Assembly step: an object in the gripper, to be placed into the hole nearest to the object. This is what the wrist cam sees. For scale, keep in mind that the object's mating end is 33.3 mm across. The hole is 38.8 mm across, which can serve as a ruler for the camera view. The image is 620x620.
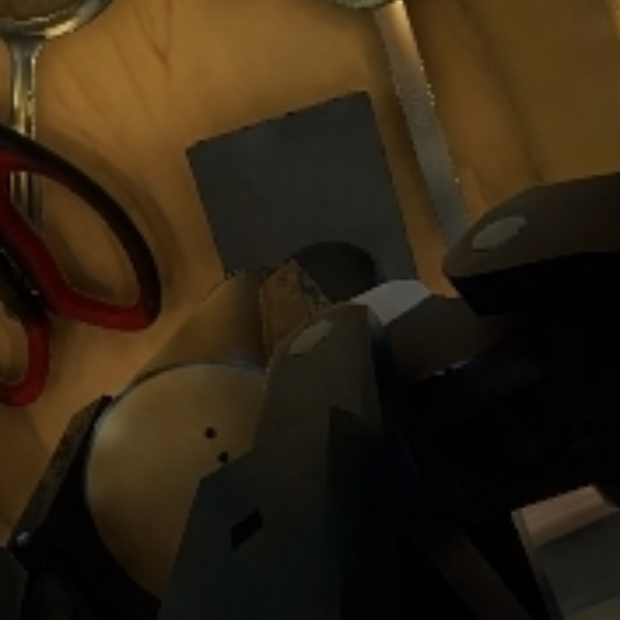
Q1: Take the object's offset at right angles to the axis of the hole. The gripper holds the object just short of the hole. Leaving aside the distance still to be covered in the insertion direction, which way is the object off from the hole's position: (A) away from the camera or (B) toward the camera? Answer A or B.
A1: B

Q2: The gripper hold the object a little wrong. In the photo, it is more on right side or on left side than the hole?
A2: Left side

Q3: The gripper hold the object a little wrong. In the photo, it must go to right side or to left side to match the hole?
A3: Right side

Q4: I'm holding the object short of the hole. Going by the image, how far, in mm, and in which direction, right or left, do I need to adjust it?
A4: 19.8 mm, right

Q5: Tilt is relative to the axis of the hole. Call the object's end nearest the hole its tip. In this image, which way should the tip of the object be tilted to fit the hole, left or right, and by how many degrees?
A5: Left, 4 degrees

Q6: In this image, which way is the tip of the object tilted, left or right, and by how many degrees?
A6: Right, 4 degrees

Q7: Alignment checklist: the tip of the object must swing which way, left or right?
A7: left

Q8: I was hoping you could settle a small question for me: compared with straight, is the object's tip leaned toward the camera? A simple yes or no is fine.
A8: No
